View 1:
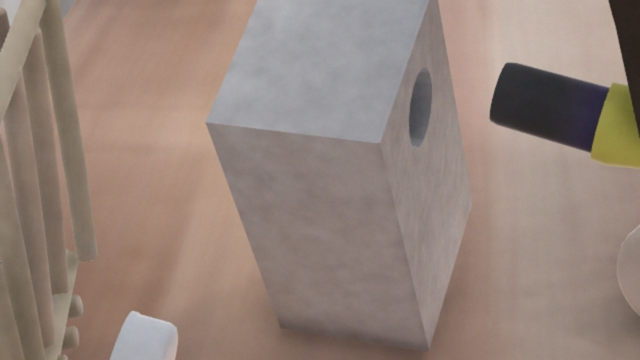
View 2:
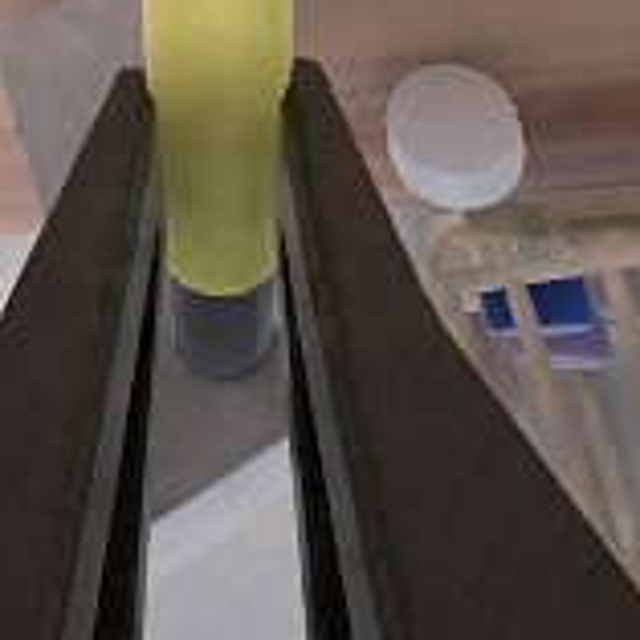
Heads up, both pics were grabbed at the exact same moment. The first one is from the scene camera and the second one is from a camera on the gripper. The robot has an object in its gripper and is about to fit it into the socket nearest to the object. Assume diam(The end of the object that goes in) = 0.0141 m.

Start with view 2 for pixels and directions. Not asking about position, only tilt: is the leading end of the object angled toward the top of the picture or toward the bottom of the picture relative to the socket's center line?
Down
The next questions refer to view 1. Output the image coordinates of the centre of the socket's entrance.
[420, 107]
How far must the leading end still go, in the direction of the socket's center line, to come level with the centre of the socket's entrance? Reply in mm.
17.7 mm
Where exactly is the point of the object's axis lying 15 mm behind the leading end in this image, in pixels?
[566, 110]
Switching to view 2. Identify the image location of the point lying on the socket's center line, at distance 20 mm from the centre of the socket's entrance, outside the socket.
[217, 260]
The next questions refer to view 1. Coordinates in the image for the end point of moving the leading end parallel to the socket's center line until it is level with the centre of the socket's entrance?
[420, 83]
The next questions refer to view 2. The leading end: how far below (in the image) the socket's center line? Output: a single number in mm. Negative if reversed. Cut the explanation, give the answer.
6.2
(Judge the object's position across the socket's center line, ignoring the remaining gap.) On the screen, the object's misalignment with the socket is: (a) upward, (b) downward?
(b) downward
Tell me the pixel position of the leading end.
[222, 318]
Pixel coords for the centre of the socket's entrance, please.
[223, 308]
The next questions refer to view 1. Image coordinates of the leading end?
[499, 91]
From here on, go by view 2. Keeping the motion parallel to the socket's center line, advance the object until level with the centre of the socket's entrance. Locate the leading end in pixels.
[226, 357]
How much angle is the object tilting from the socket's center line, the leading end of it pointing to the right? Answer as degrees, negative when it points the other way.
-1
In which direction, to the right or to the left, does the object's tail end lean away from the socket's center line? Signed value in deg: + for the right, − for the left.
1
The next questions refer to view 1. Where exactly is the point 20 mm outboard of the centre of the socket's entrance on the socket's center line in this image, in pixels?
[509, 118]
